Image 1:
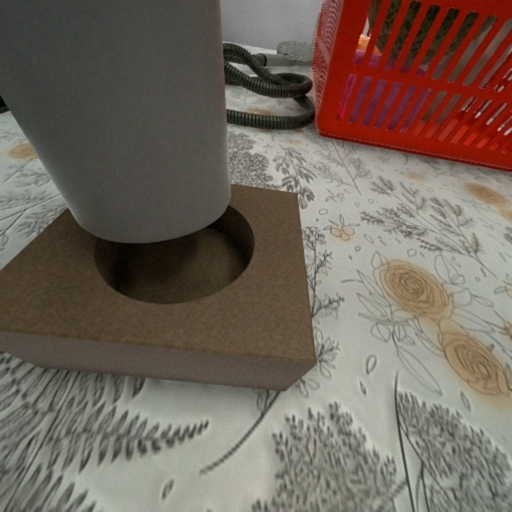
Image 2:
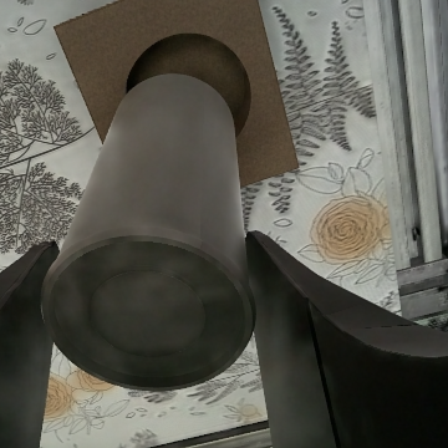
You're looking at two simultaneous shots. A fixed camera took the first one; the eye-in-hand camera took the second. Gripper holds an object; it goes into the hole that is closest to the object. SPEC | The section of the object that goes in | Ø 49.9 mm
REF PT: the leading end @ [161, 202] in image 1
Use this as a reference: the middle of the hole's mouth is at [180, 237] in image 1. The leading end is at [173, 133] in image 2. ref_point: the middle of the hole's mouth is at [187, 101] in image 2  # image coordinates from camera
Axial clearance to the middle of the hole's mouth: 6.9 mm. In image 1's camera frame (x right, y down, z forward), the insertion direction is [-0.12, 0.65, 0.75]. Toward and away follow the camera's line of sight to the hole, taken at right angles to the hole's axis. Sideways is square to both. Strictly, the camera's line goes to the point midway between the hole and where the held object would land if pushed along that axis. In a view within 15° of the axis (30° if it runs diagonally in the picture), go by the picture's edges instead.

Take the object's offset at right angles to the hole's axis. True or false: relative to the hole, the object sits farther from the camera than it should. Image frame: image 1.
True

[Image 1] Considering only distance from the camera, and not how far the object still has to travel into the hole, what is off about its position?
It is too far from the camera

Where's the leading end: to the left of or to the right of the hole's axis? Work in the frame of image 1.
left

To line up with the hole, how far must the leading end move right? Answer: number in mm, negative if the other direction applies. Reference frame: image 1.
4.0

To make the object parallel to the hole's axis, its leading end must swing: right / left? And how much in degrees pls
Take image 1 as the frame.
left, 2°

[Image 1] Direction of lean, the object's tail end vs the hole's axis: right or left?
left

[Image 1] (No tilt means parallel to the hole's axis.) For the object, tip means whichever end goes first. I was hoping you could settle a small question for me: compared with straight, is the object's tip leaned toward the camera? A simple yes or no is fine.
Yes

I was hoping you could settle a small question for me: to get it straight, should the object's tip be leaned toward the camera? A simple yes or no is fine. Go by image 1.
No
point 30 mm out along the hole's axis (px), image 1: [164, 151]
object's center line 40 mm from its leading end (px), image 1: [116, 47]
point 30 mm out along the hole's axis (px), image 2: [191, 118]
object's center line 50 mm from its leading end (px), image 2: [165, 192]
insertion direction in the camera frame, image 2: [-0.01, -0.46, 0.89]
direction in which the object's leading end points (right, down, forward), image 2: [0.08, -0.58, 0.81]
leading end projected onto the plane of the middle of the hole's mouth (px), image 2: [173, 128]
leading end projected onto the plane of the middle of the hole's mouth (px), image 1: [164, 217]

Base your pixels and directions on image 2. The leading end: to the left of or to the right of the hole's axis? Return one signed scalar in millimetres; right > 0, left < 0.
-5.9
